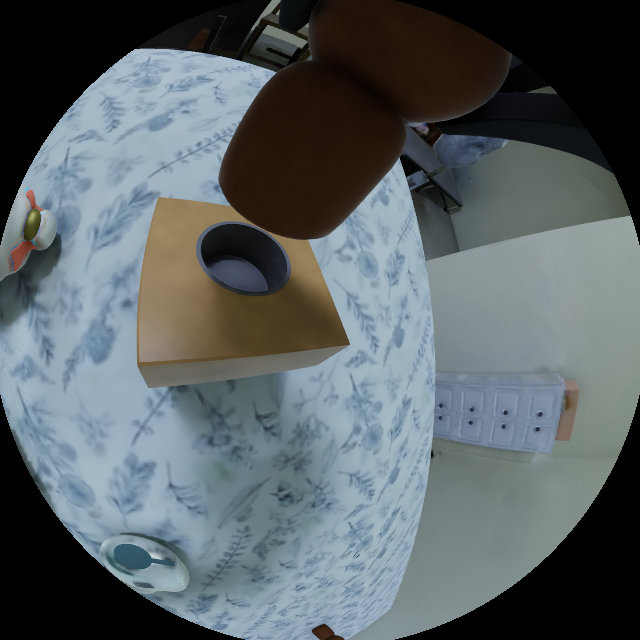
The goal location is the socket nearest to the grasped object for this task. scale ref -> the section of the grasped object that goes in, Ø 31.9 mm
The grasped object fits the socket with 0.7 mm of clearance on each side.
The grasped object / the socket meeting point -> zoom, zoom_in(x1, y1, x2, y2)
zoom_in(60, 20, 430, 390)
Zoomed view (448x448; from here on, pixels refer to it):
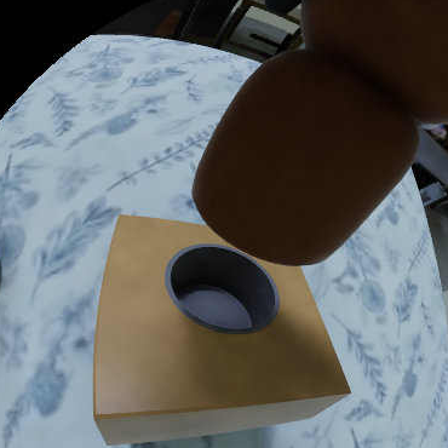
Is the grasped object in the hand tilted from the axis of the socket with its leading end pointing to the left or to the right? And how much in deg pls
Left, 1°
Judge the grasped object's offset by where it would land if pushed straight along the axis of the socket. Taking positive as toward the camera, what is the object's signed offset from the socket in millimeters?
+11 mm
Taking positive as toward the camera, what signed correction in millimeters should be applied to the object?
-11 mm
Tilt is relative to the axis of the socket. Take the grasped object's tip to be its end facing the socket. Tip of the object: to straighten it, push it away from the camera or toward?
Toward
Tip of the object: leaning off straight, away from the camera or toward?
Away
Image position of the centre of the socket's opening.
(225, 283)
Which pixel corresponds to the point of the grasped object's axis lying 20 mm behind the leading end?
(320, 134)
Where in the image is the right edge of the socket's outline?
(274, 306)
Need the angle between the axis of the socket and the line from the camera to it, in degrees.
49°
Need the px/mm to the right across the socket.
3.3
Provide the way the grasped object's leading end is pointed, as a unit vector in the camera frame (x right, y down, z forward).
[-0.56, 0.44, 0.70]
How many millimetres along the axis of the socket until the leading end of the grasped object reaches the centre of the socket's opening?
30 mm
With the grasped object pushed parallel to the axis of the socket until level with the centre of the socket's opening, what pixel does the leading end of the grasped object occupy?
(215, 307)
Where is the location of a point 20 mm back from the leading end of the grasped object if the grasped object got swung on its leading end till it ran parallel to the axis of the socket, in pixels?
(319, 133)
